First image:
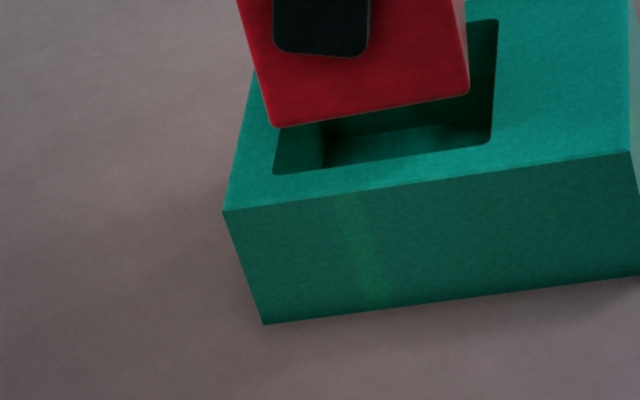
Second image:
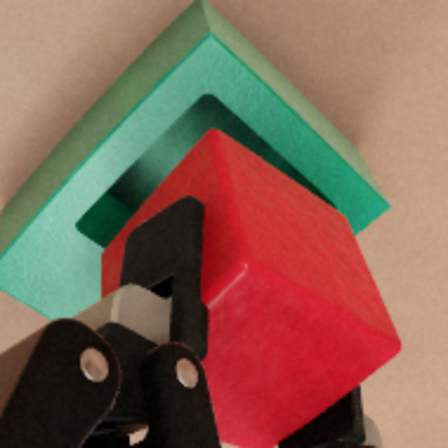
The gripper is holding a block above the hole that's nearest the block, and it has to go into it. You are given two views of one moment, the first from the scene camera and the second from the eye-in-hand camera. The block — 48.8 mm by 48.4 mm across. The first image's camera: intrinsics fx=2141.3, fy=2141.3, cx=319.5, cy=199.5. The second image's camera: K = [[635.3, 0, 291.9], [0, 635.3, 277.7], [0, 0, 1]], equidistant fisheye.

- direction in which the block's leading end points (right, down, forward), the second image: [-0.21, -0.68, 0.70]

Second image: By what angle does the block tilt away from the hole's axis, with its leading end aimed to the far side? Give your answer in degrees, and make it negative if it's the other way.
-4

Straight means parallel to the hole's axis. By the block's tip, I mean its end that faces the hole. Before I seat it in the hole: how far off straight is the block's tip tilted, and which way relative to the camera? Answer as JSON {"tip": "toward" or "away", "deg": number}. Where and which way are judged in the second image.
{"tip": "toward", "deg": 4}

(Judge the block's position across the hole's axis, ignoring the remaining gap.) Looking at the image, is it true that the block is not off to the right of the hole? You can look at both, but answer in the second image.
No

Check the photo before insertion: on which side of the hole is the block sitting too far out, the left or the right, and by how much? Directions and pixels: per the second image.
The right, 3.4 mm
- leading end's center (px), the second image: (224, 233)
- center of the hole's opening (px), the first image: (388, 94)

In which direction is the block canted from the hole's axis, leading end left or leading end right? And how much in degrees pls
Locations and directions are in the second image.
left, 1°
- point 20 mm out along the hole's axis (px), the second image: (216, 261)
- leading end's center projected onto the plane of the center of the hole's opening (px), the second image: (220, 216)
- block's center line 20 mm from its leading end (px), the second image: (235, 284)
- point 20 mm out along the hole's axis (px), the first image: (368, 27)
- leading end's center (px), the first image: (371, 64)

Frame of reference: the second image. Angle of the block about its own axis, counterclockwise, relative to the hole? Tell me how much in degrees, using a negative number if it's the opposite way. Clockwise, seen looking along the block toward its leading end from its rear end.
6
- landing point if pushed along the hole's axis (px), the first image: (379, 90)

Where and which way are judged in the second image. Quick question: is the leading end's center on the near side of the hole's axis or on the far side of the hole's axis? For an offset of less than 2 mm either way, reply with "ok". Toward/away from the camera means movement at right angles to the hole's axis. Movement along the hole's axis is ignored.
ok
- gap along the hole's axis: 8.1 mm
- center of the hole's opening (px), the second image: (208, 217)
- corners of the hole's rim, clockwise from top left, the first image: (296, 50), (499, 17), (490, 143), (270, 176)

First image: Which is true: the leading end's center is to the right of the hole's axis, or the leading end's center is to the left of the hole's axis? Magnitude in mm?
left, 1.8 mm

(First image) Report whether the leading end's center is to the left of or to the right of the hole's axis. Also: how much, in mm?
left, 1.8 mm
